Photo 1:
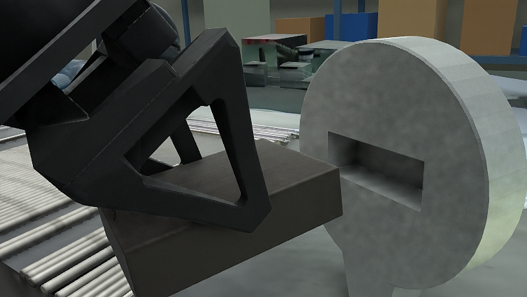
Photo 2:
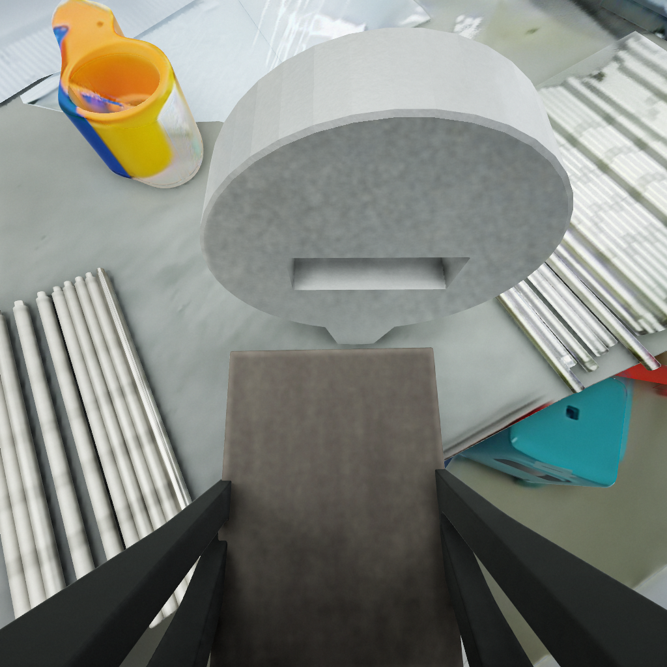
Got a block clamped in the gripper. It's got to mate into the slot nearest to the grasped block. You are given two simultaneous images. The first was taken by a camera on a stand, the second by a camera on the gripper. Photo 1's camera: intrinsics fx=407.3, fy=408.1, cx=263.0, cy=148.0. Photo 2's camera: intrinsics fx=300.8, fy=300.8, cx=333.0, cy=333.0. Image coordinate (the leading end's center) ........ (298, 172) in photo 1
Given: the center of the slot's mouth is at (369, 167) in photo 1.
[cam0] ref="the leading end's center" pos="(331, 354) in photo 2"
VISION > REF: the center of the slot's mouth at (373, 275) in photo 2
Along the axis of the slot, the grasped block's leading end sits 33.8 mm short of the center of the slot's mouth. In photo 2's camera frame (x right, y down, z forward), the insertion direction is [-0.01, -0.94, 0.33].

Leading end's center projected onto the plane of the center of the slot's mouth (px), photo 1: (347, 159)
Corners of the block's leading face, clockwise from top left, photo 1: (262, 137), (339, 166), (343, 215), (268, 175)

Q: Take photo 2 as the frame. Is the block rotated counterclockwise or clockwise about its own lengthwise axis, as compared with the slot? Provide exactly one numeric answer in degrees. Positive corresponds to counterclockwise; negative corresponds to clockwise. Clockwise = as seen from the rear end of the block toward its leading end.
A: 1
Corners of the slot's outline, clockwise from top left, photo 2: (284, 258), (470, 257), (446, 289), (292, 290)
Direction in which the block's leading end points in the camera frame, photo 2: [-0.02, -0.97, 0.23]
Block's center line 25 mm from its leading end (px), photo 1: (258, 187)

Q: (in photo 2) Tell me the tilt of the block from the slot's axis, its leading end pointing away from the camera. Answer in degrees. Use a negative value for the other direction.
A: -6

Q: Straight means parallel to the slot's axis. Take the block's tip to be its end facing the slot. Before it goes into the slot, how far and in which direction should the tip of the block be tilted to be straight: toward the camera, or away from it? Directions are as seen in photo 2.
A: 6° away from the camera

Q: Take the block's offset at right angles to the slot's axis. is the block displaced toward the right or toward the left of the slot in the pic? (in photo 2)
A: toward the left

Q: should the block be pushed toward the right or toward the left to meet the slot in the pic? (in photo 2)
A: toward the right
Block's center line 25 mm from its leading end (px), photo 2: (333, 423)
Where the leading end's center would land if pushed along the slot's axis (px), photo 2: (331, 275)
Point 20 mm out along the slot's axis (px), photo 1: (340, 175)

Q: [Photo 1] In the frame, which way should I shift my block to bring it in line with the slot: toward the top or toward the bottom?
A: bottom

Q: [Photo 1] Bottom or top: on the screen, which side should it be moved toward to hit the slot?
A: bottom

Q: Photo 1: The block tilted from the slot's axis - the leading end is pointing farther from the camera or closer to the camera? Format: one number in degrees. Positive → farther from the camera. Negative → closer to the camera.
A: -2

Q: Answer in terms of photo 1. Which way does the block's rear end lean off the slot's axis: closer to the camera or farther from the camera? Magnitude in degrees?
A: 2 degrees farther

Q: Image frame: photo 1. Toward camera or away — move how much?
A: 15.8 mm toward the camera.

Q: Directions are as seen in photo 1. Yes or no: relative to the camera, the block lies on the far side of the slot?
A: Yes
